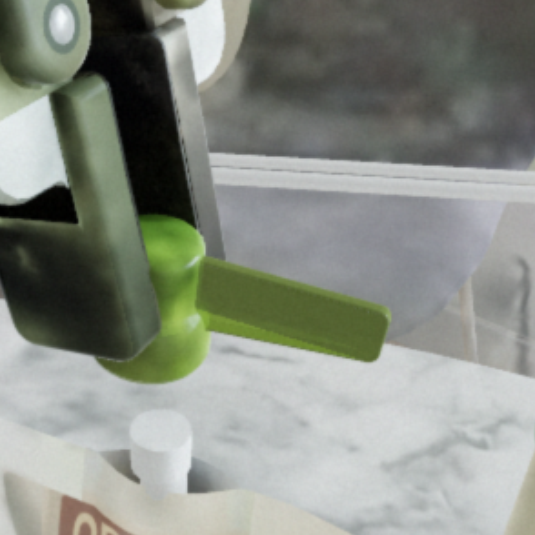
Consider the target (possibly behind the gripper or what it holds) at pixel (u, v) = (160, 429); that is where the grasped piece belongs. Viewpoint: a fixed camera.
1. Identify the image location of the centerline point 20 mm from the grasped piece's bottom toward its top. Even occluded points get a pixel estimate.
(156, 241)
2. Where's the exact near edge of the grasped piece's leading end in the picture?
(147, 392)
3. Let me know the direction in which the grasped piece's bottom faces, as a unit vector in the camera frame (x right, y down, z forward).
[-0.09, 0.70, 0.71]
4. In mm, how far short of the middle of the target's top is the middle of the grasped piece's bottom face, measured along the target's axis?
14.6 mm
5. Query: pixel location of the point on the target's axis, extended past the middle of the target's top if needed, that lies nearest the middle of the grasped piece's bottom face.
(160, 358)
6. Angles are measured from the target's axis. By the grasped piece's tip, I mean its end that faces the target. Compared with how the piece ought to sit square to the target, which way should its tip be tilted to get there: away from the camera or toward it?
Toward it
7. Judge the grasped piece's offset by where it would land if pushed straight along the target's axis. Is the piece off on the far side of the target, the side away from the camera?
Yes
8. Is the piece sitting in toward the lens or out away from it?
out
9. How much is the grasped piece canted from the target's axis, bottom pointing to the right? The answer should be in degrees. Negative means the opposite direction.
-4
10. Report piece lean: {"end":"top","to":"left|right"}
{"end":"top","to":"right"}
